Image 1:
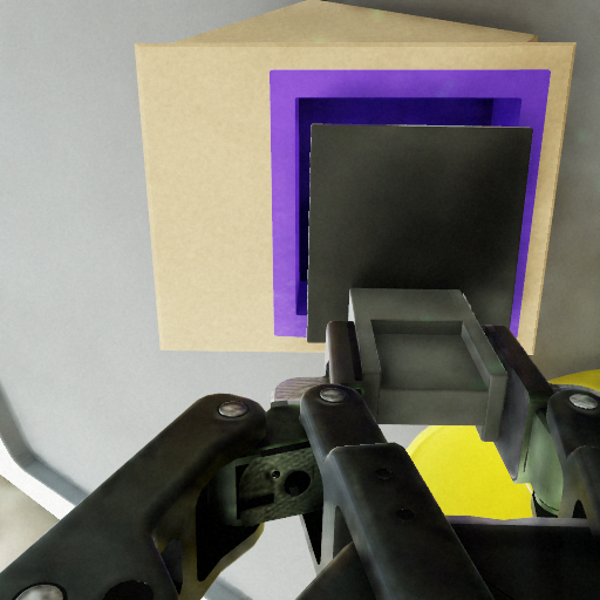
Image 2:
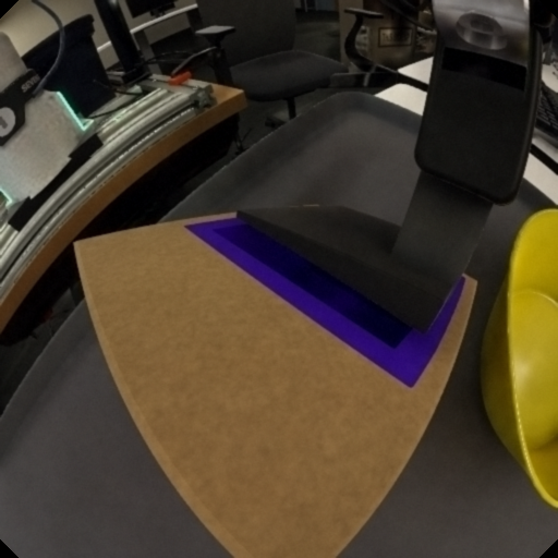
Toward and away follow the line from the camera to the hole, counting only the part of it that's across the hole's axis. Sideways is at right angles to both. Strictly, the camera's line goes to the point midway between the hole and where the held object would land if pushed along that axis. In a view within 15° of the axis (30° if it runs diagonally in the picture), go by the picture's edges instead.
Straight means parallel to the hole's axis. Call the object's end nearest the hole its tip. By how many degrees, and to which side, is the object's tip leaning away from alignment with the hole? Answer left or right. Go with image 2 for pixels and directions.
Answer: 2 degrees, left

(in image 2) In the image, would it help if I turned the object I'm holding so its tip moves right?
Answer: Yes

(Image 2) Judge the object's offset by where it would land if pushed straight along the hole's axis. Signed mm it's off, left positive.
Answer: -6 mm

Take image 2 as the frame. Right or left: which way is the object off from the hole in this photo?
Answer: It's off to the right.
